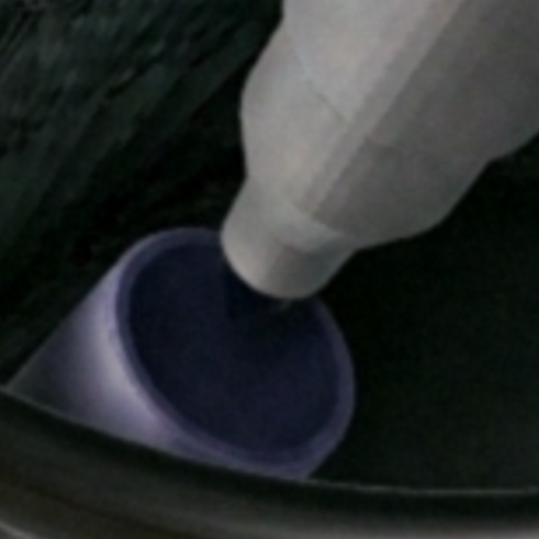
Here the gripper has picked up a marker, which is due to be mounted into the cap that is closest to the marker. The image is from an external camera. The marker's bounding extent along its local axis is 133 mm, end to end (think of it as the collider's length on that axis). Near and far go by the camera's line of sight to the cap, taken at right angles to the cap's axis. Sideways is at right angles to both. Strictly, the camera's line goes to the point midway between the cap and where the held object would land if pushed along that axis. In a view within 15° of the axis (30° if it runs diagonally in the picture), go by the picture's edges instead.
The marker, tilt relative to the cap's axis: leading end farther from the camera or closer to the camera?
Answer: Farther
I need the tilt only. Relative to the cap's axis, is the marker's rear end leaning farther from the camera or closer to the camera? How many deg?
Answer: 7° closer
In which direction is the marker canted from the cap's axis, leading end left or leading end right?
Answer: Right
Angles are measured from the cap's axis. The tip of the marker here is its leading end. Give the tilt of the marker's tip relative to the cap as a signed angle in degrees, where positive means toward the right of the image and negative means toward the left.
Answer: +6°
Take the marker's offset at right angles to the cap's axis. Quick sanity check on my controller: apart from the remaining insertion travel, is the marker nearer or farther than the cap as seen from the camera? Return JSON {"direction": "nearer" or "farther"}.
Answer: {"direction": "nearer"}
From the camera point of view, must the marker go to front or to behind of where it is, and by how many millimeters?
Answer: To behind, 1.2 mm
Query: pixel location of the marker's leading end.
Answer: (236, 307)
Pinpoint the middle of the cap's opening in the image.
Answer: (234, 346)
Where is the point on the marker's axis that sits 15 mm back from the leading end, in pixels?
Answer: (339, 157)
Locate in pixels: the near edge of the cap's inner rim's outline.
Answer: (174, 410)
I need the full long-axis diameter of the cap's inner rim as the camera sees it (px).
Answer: 246
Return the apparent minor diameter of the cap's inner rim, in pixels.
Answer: 170
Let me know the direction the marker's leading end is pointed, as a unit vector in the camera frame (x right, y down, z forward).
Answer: [-0.35, 0.50, 0.79]
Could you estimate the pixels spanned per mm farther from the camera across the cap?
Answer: 12.6
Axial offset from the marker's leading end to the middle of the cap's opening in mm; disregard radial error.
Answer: 3.5 mm
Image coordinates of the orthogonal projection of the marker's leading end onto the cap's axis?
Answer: (265, 314)
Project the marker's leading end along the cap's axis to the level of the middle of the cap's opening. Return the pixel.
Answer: (205, 339)
